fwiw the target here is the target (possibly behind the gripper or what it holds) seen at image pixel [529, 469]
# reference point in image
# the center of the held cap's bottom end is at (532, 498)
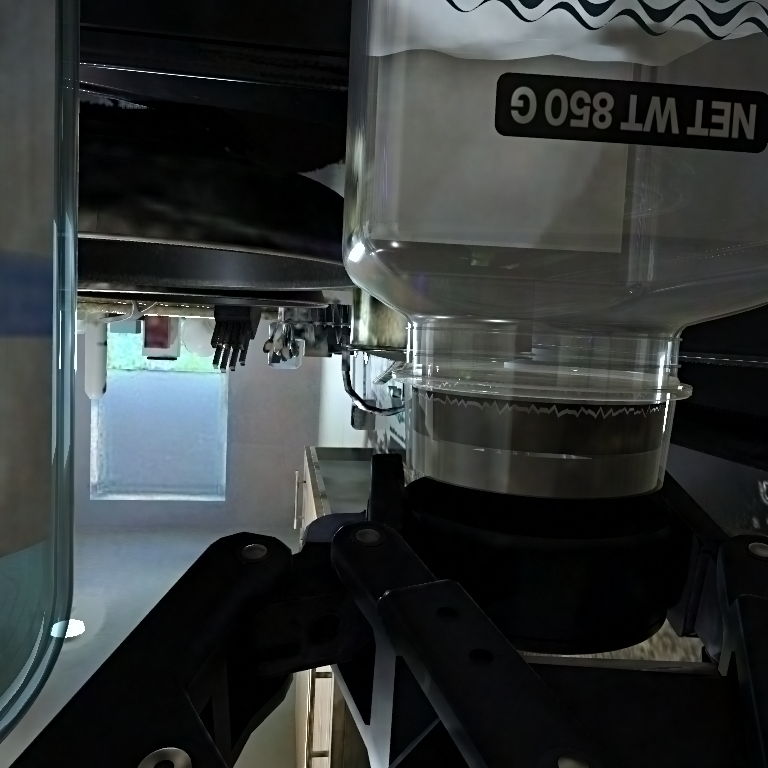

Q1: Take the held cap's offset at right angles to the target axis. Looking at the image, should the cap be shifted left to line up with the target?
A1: Yes
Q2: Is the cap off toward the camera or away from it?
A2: away
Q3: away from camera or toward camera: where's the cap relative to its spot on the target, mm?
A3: away from camera, 8 mm
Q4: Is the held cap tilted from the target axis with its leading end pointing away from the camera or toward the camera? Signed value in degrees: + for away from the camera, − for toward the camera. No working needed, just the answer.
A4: -2
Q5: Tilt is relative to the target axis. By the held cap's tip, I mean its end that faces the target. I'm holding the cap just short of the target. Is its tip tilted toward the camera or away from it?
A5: Toward the camera.
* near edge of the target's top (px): (527, 497)
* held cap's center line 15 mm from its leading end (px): (527, 568)
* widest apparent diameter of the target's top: 257 px
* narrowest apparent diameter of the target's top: 47 px
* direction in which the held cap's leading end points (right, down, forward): [0.04, -0.99, -0.10]
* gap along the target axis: 8 mm
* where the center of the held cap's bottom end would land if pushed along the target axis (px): (534, 462)
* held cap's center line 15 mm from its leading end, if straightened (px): (527, 569)
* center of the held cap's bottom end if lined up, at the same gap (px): (527, 507)
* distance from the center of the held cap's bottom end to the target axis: 8 mm
